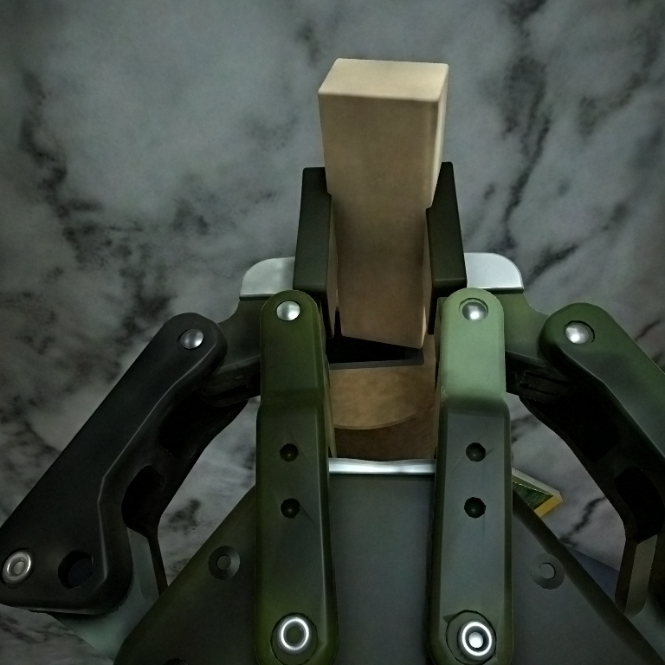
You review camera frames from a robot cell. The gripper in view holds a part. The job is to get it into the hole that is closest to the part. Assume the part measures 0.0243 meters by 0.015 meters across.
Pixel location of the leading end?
(386, 324)
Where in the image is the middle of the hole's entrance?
(360, 335)
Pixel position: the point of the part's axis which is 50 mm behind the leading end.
(384, 187)
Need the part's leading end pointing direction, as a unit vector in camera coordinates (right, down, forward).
[0.08, 0.64, 0.76]
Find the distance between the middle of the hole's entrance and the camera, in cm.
17.7 cm
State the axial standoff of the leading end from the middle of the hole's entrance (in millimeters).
3.0 mm
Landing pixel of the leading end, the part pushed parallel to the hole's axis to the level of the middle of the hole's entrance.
(386, 331)
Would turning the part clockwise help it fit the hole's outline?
No.
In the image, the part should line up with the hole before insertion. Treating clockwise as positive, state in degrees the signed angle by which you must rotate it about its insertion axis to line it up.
-16°
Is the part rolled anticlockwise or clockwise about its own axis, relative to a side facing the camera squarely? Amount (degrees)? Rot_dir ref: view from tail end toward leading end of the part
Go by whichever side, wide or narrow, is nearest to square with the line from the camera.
clockwise, 13°
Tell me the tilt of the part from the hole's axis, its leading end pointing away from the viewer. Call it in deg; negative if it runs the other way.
0
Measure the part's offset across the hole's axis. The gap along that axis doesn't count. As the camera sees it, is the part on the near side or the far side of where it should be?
the far side
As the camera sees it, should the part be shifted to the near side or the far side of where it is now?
the near side
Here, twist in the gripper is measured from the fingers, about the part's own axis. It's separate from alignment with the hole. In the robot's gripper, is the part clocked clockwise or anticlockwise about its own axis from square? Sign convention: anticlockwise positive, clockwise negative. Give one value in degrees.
-13
